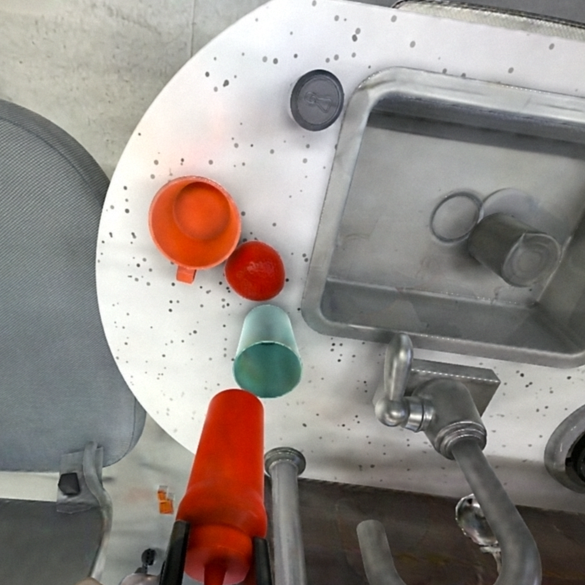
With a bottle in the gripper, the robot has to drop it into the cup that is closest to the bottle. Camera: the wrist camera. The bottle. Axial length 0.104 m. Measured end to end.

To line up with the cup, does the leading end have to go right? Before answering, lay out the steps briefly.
Leading end at (236, 409), cup at (267, 371)
Gap along the axis ≈ 56.2 mm
Pushed straight in, it lands at (241, 355)
Its miss has a component of 27.1 px left
Scale that way ≈ 1.47 px/mm
Offset = 27.1 / 1.47 = 18.4 mm
So: yes
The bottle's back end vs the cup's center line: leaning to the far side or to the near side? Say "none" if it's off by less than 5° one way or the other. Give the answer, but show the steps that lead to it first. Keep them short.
Leading end at (236, 409)
50 mm back along its center line: (226, 481)
If it were straight, that would be at (230, 480)
The difference has a component of 1.2 px to the far side
At about 1.52 px/mm, that's 1.2 / 1.52 = 0.8 mm
Its back end leans asin(0.8 / 50) = 1° that way, so its leading end points to the near side
So: none
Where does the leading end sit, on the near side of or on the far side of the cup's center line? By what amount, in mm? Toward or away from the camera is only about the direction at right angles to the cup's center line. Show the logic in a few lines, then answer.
Leading end at (236, 409), cup at (267, 371)
Gap along the axis ≈ 56.2 mm
Pushed straight in, it lands at (241, 355)
Its miss has a component of 14.6 px to the near side
Scale that way ≈ 1.23 px/mm
Offset = 14.6 / 1.23 = 11.9 mm
So: near side, 11.9 mm
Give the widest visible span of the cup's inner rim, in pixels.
67 px
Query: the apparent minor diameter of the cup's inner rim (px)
55 px
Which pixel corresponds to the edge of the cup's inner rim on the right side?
(301, 372)
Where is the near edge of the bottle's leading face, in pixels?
(236, 387)
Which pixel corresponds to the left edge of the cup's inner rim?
(234, 370)
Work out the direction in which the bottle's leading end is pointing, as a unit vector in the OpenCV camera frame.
[0.07, -0.53, 0.85]
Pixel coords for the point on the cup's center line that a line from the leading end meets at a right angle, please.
(268, 426)
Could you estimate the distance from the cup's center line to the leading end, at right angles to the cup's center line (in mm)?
21.9 mm
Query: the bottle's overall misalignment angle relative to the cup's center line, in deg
2°
